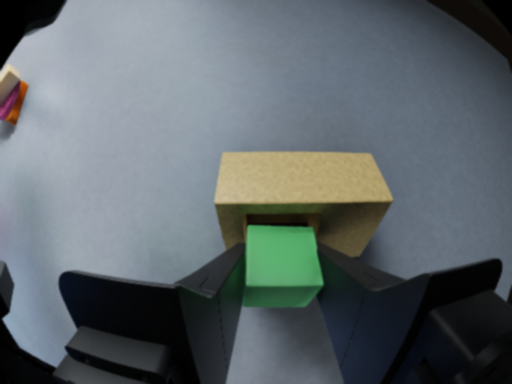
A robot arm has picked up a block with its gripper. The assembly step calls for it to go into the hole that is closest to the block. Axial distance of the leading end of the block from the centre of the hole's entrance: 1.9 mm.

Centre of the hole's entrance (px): (280, 234)
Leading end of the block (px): (276, 239)
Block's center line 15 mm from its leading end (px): (278, 268)
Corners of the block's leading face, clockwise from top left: (248, 221), (313, 224), (299, 253), (245, 252)
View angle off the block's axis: 57 degrees
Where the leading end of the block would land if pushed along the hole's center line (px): (276, 236)

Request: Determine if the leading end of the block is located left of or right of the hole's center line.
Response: Left

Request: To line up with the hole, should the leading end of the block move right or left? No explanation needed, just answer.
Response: Right

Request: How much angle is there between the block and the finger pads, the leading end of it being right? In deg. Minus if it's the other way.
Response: -1

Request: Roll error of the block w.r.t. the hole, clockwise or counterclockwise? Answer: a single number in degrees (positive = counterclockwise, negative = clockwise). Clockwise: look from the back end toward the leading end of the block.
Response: -6

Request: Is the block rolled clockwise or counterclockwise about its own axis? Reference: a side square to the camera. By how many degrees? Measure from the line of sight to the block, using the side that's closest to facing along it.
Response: Clockwise, 11 degrees

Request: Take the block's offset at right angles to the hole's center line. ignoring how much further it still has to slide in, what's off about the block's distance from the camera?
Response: it's too far

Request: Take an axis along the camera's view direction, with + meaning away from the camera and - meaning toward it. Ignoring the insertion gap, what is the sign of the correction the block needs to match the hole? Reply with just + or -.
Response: -
